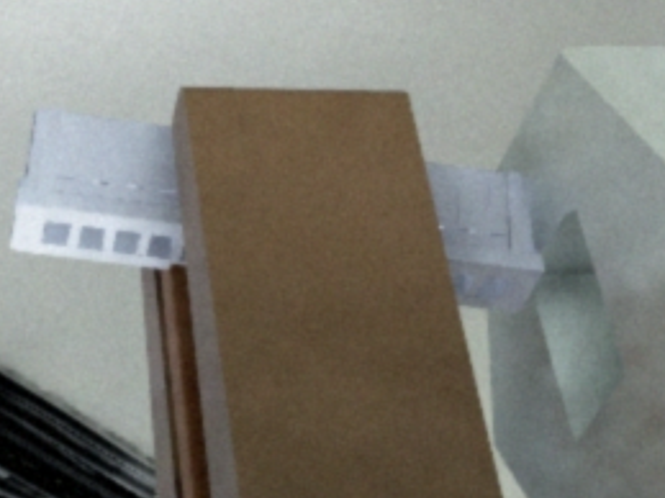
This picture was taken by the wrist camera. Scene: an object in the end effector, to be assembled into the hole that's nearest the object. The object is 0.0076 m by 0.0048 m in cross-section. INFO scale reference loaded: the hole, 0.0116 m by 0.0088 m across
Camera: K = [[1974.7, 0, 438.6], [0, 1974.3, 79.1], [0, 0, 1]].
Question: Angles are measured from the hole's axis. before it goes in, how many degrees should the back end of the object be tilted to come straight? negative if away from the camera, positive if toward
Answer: +7°

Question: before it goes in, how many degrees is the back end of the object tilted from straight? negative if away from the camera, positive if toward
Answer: -7°

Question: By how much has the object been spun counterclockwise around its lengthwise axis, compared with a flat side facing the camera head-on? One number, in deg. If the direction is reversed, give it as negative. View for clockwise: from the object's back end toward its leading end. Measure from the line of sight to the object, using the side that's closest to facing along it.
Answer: 36

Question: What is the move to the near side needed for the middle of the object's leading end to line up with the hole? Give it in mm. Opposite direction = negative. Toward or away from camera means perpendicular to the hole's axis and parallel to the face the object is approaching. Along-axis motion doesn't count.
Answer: 4.9

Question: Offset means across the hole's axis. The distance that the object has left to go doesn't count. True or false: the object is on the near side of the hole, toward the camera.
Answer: False
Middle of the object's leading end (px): (530, 241)
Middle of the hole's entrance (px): (574, 322)
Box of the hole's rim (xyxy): [528, 199, 626, 444]
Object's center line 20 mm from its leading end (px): (208, 199)
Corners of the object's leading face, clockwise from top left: (538, 169), (544, 271), (522, 314), (516, 213)

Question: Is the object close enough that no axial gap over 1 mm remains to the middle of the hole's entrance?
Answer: Yes
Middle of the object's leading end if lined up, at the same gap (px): (567, 322)
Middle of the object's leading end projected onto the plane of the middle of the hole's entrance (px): (537, 241)
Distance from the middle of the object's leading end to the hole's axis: 7.0 mm
